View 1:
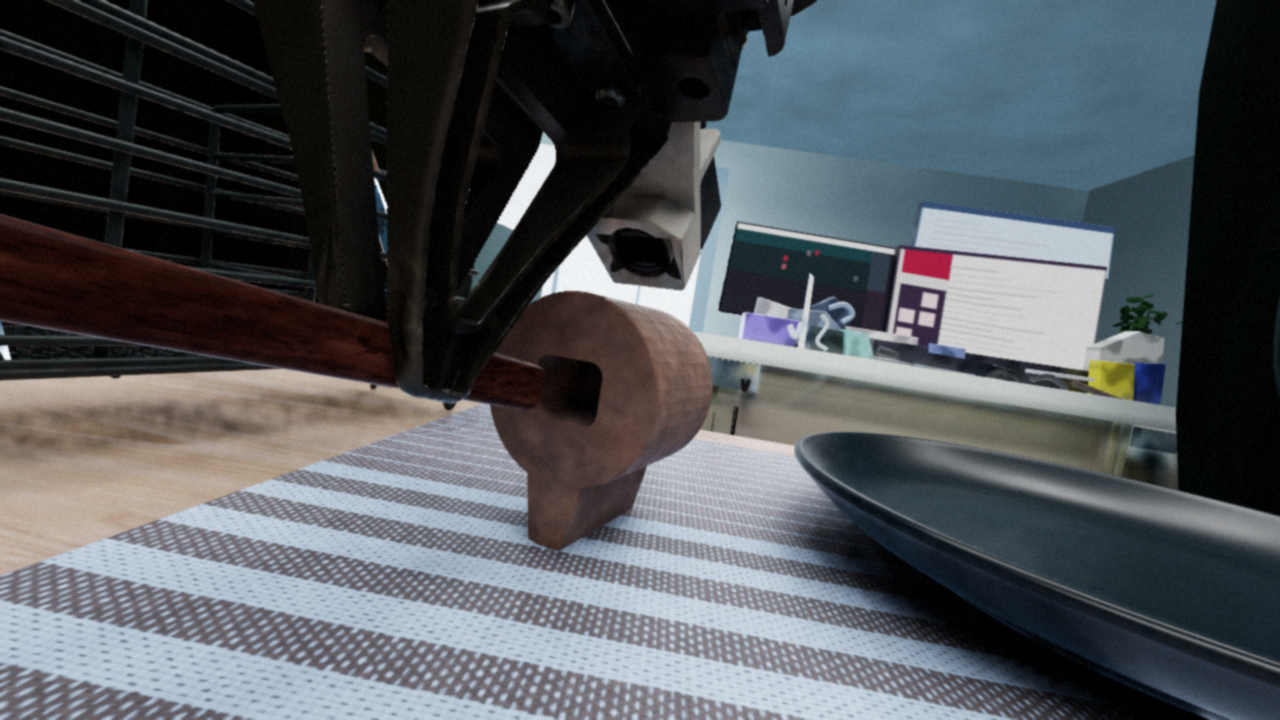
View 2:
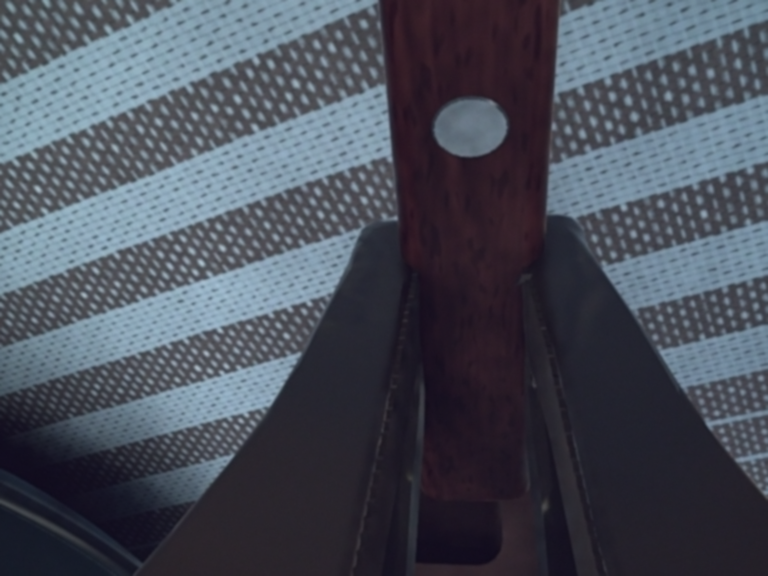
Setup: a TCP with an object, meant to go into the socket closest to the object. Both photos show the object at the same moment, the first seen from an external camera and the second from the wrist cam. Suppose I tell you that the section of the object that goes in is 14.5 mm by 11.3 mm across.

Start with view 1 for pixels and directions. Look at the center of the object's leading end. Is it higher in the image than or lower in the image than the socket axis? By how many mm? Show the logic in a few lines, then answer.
Leading end at (522, 385), socket at (565, 390)
Gap along the axis ≈ 10.5 mm
Pushed straight in, it lands at (546, 383)
Its miss has a component of 7.6 px up in the image
Scale that way ≈ 3.8 px/mm
Offset = 7.6 / 3.8 = 2.0 mm
=> higher, 2.0 mm

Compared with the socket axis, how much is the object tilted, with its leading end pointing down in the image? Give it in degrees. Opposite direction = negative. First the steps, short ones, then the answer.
Leading end at (522, 385)
50 mm back along its center line: (339, 345)
If it were straight, that would be at (328, 396)
The difference has a component of 50.0 px up in the image
At about 6.23 px/mm, that's 50.0 / 6.23 = 8.0 mm
Its tail end leans asin(8.0 / 50) = 9° that way, so its leading end points down in the image
=> +9

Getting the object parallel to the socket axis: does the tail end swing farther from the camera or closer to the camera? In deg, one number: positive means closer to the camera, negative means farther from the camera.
-3

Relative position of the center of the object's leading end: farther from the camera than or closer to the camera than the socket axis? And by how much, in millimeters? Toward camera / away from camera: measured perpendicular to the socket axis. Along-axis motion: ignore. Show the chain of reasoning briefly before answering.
View 1: leading end at (522, 385), socket at (565, 390)
View 2: leading end at (474, 470), socket at (431, 511)
Let g be the gap along the axis, d the offset away from view 1's camera, and s the offset downward in view 1
s ≈ -2.0 mm
In view 1 it looks 10.5 mm out along the axis: 0.54 g + 0.84 d + 0.01 s = 10.5
In view 2 it looks 6.0 mm across the axis (right is positive): 0.99 d - 0.16 s = 6.0
Solving: g = 10.6 mm, d = 5.7 mm
=> farther, 5.7 mm

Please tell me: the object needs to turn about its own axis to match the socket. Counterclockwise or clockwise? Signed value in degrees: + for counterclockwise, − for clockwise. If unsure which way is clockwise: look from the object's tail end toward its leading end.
-1
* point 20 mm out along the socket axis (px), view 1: (517, 394)
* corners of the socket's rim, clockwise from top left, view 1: (539, 352), (604, 365), (594, 430), (530, 413)
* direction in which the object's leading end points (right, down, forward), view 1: [0.38, 0.17, 0.91]
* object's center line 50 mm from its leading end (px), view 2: (471, 201)
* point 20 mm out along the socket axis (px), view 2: (426, 419)
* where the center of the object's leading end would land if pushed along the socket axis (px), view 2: (474, 516)

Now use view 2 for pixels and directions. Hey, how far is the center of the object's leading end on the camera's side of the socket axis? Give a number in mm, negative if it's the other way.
+0.8

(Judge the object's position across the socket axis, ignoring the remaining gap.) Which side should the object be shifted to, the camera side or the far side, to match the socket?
The far side, 0.8 mm.

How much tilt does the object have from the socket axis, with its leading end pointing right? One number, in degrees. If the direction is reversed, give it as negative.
+1
